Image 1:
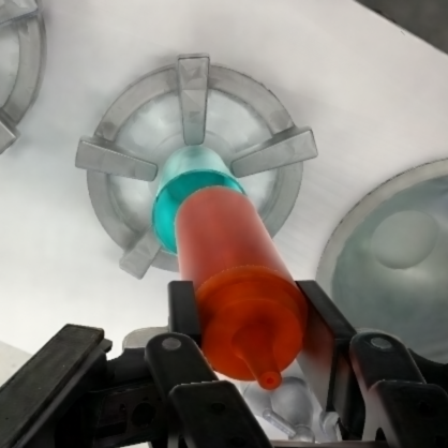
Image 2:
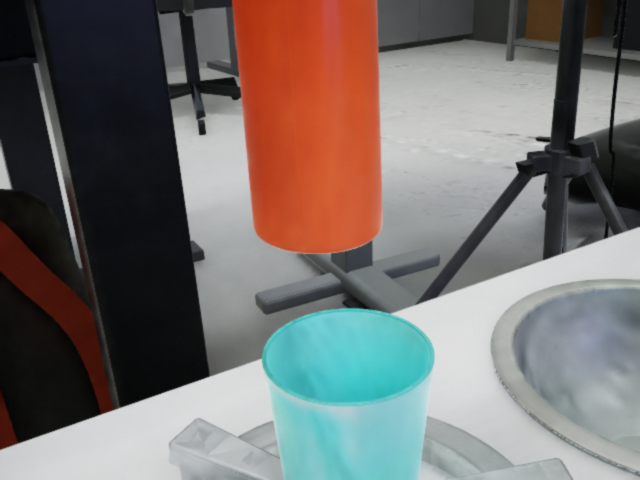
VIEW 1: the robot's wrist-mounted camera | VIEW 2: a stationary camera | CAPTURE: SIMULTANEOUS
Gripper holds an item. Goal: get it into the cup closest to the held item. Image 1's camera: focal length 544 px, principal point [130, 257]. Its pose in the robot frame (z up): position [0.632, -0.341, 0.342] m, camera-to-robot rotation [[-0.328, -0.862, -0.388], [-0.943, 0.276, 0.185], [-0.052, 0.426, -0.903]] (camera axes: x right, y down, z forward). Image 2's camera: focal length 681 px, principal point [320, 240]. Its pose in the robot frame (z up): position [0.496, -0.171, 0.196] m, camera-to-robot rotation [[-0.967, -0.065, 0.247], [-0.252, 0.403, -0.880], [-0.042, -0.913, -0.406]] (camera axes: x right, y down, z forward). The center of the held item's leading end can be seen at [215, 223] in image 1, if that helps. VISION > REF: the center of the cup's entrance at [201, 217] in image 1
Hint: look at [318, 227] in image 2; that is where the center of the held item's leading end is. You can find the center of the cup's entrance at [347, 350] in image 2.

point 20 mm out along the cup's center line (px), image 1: [203, 232]
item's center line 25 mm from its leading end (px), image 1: [220, 249]
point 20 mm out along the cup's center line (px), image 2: [345, 288]
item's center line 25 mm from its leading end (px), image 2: [316, 138]
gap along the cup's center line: 34.4 mm
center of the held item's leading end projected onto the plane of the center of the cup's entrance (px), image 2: [323, 335]
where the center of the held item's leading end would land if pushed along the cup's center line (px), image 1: [209, 197]
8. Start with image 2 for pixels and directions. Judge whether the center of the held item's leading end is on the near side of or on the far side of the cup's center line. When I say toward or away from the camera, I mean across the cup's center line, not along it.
far side
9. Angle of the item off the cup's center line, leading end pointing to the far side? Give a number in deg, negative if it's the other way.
1
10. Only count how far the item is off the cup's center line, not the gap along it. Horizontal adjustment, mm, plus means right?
6.8 mm
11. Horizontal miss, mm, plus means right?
-6.8 mm
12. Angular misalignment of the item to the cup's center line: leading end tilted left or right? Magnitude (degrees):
1° left
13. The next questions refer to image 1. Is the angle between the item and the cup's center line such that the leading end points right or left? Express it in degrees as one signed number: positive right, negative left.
1
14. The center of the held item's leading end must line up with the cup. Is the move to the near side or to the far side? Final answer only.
far side
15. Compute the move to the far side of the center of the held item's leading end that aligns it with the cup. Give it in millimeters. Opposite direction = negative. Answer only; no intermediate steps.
9.3
